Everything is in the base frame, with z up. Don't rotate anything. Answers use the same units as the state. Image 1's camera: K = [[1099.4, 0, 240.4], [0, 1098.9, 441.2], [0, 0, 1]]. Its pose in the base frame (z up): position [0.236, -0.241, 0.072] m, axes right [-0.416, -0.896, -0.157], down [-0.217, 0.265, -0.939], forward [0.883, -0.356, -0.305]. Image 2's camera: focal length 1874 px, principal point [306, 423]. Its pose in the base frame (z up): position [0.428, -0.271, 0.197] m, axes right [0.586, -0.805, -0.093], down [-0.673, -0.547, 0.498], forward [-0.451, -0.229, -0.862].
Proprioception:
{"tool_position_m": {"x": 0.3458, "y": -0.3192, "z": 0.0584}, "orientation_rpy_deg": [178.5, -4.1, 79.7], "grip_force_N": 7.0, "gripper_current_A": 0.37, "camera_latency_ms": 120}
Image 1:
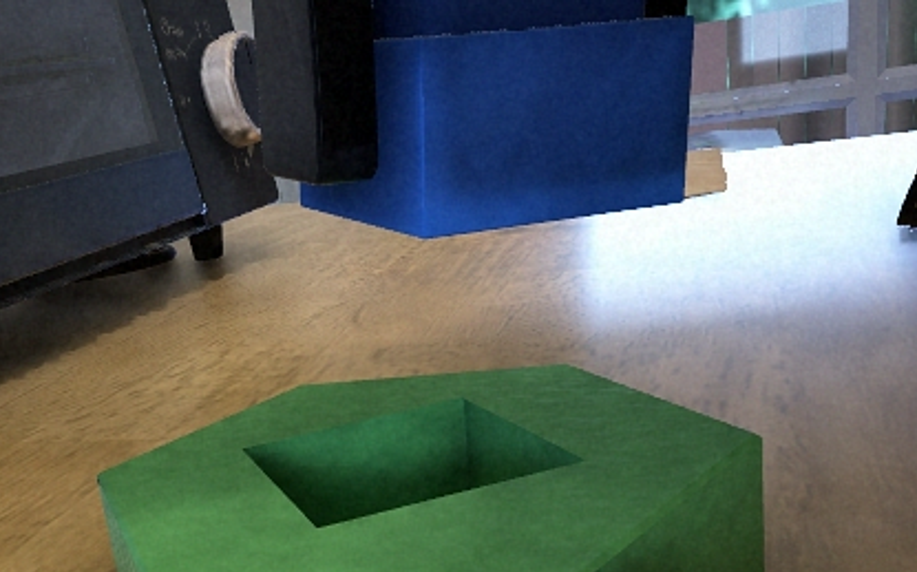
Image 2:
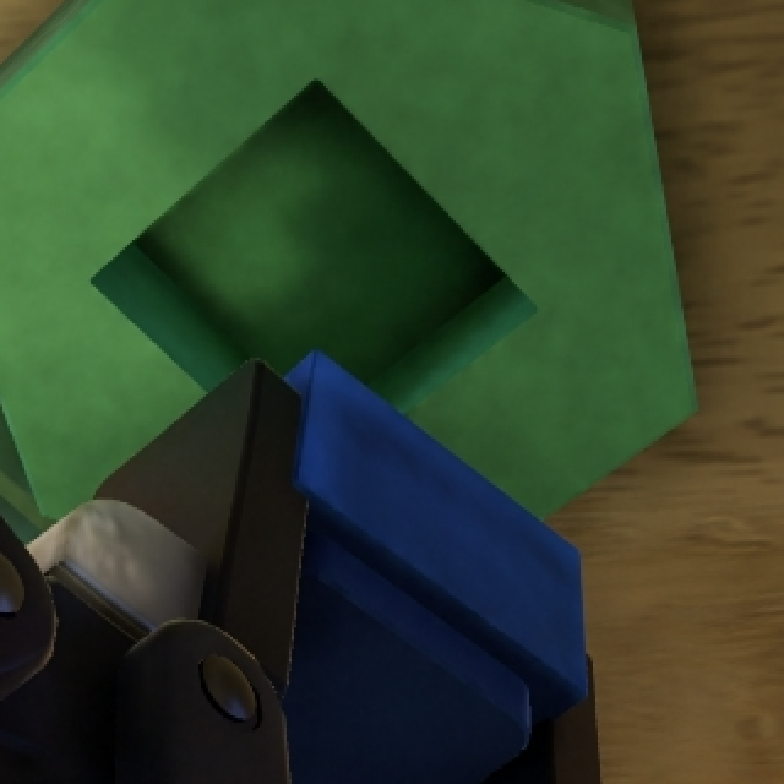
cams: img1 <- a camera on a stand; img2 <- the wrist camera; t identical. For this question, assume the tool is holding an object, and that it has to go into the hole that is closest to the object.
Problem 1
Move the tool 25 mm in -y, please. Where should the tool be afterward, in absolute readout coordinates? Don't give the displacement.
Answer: {"x": 0.3458, "y": -0.3442, "z": 0.0584}
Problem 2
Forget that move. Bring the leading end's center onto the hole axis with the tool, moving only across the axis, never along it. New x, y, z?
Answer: {"x": 0.3524, "y": -0.3084, "z": 0.0584}
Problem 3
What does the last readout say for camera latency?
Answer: 120 ms
